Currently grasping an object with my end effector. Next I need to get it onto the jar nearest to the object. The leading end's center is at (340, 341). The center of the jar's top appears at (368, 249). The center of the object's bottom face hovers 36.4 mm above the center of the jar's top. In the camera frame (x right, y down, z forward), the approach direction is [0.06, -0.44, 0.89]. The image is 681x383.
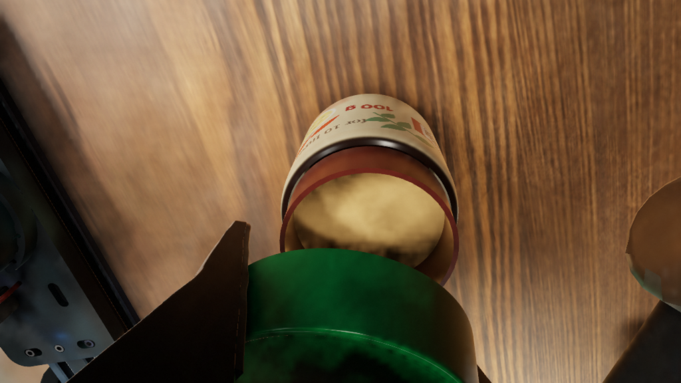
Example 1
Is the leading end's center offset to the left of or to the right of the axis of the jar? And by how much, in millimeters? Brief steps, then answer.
Leading end at (340, 341), jar at (368, 249)
Gap along the axis ≈ 36.4 mm
Pushed straight on, it lands at (346, 260)
Its miss has a component of 20.6 px to the left
Scale that way ≈ 3.01 px/mm
Offset = 20.6 / 3.01 = 6.8 mm
=> 6.8 mm left
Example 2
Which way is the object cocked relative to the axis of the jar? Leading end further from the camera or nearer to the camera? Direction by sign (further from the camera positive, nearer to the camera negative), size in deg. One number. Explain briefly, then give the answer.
If it were straight, the object would be seen about 45° from end-on
It's seen about 56° from end-on
Its tail end leans 56 - 45 = 11° further from the camera, so its leading end points nearer to the camera
=> -11
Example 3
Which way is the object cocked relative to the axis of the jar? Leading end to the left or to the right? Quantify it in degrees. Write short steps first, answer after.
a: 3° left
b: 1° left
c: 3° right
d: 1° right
Leading end at (340, 341)
10 mm back along its center line: (335, 377)
If it were straight, that would be at (337, 372)
The difference has a component of 2.0 px to the left
At about 4.14 px/mm, that's 2.0 / 4.14 = 0.5 mm
Its tail end leans asin(0.5 / 10) = 3° that way, so its leading end points to the right
=> c
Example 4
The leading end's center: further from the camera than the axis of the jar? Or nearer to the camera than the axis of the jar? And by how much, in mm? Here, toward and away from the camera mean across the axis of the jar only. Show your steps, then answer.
Leading end at (340, 341), jar at (368, 249)
Gap along the axis ≈ 36.4 mm
Pushed straight on, it lands at (346, 260)
Its miss has a component of 11.6 px further from the camera
Scale that way ≈ 2.5 px/mm
Offset = 11.6 / 2.5 = 4.6 mm
=> 4.6 mm further
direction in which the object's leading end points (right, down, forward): [0.11, -0.59, 0.80]
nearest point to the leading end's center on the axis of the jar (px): (367, 330)
